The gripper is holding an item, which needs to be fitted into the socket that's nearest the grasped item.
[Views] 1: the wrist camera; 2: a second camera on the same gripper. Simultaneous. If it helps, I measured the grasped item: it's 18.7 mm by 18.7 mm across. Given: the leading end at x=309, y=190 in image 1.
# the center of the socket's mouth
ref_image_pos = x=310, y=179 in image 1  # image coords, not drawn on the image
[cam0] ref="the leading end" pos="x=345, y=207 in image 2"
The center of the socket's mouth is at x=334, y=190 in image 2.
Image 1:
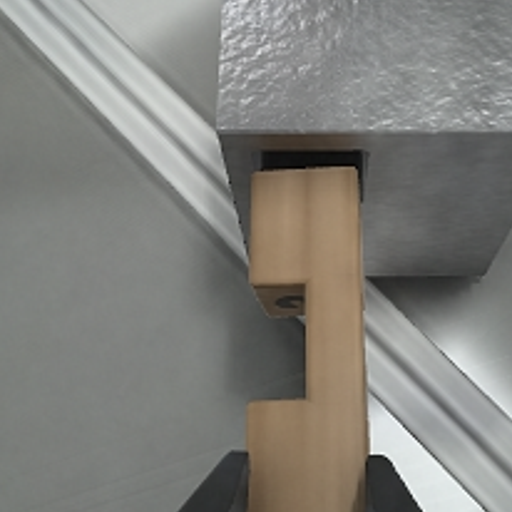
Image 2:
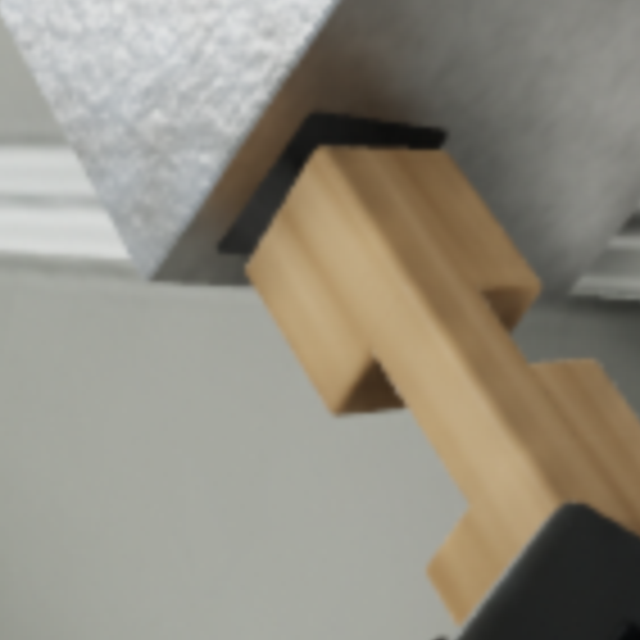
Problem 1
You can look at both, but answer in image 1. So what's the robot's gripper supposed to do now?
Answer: Turn the item 5 deg clockwise, as seen from its rear end. Then guide it straight in.
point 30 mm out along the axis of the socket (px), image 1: x=311, y=333
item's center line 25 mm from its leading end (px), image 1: x=310, y=319
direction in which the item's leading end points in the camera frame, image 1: [-0.02, -0.93, 0.36]
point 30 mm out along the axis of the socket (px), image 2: x=466, y=396
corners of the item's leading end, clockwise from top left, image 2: x=313, y=141, x=448, y=145, x=373, y=266, x=238, y=270
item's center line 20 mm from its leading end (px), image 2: x=433, y=341
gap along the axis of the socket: 0.0022 m
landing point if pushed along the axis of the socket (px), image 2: x=336, y=193
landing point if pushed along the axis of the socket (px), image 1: x=309, y=180
